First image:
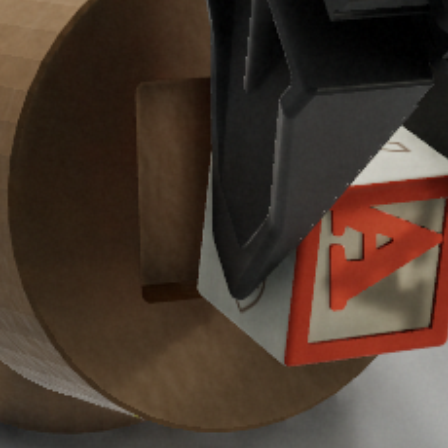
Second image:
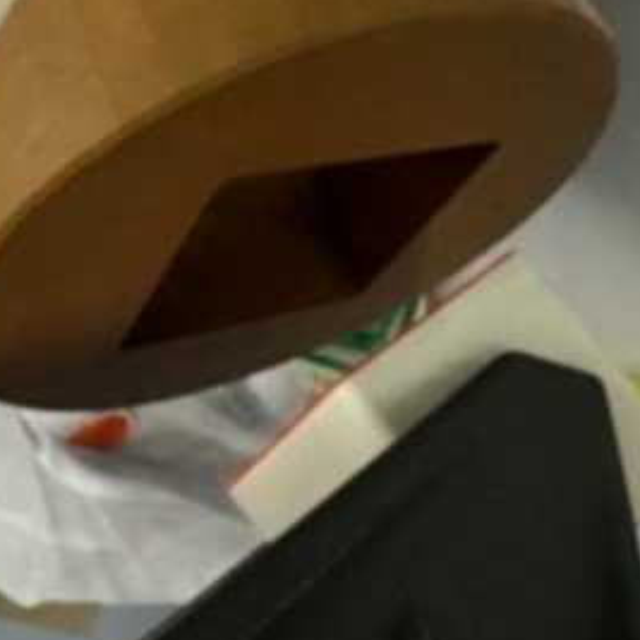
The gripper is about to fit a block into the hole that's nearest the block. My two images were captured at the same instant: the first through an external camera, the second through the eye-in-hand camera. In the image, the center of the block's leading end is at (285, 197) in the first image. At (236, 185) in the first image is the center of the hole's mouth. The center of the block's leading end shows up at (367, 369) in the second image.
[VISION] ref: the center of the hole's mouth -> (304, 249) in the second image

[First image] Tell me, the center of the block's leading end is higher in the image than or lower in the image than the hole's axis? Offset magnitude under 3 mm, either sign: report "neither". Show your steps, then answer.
Leading end at (285, 197), hole at (236, 185)
Gap along the axis ≈ 15.6 mm
Pushed straight in, it lands at (238, 187)
Its miss has a component of 2.3 px toward the bottom of the picture
Scale that way ≈ 6.1 px/mm
Offset = 2.3 / 6.1 = 0.4 mm
=> neither
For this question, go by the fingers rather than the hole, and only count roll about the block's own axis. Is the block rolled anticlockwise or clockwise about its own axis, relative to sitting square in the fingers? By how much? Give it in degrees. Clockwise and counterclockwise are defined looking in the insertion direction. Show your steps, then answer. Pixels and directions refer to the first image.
Across its leading end, its midline runs from (275, 283) to (294, 110)
Square in the fingers, that would run from (274, 283) to (296, 110)
So it's rolled about 1° anticlockwise
=> Anticlockwise, 1 degree
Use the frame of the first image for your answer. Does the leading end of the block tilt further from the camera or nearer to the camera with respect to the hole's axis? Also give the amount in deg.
Nearer, 4 degrees
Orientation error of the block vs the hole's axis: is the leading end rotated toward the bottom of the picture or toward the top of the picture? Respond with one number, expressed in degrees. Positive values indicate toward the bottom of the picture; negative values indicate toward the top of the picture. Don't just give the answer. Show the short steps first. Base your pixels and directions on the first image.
Leading end at (285, 197)
30 mm back along its center line: (377, 272)
If it were straight, that would be at (381, 217)
The difference has a component of 54.2 px toward the bottom of the picture
At about 6.44 px/mm, that's 54.2 / 6.44 = 8.4 mm
Its back end leans asin(8.4 / 30) = 16° that way, so its leading end points toward the top of the picture
=> -16
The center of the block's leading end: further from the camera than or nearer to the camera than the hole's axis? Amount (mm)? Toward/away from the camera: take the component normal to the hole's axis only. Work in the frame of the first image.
Further, 0.4 mm
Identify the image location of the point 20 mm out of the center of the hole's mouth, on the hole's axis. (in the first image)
(297, 197)
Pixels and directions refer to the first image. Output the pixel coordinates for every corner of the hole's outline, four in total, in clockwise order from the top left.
(135, 82), (328, 66), (334, 283), (142, 305)
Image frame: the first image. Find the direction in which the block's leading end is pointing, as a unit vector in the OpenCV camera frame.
[-0.52, -0.39, 0.76]
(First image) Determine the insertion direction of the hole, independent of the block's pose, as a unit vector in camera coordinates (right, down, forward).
[-0.54, -0.11, 0.83]
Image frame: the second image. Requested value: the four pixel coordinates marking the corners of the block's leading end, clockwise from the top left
(221, 490), (333, 380), (520, 241), (391, 361)
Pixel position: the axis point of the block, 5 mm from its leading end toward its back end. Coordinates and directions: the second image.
(397, 405)
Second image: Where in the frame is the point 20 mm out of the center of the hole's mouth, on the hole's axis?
(380, 407)
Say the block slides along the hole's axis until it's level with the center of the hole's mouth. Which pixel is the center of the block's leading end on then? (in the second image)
(308, 247)
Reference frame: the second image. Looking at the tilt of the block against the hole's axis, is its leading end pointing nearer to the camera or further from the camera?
Nearer
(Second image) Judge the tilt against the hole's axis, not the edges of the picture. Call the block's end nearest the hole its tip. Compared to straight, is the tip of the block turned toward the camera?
Yes
